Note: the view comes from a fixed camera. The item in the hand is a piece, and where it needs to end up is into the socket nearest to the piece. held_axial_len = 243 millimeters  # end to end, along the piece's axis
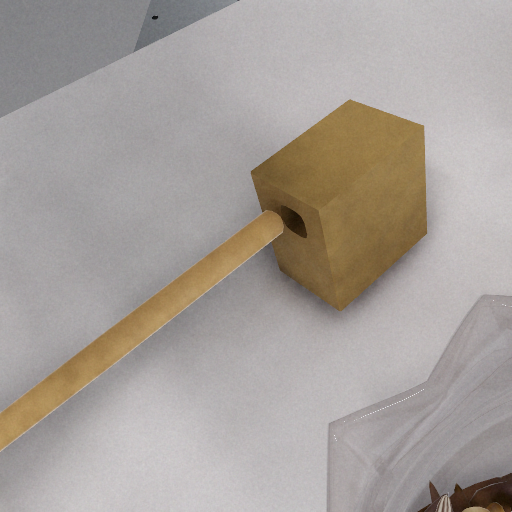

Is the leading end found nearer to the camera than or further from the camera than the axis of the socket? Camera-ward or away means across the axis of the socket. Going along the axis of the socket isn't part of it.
further

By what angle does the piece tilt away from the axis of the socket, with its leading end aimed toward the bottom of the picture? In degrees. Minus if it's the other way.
0

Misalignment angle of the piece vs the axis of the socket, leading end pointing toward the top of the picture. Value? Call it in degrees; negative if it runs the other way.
0
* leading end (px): (276, 219)
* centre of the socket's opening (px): (293, 221)
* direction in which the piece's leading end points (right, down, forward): [0.74, -0.58, 0.34]
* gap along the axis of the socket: 2.2 mm
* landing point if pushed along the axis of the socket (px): (282, 215)
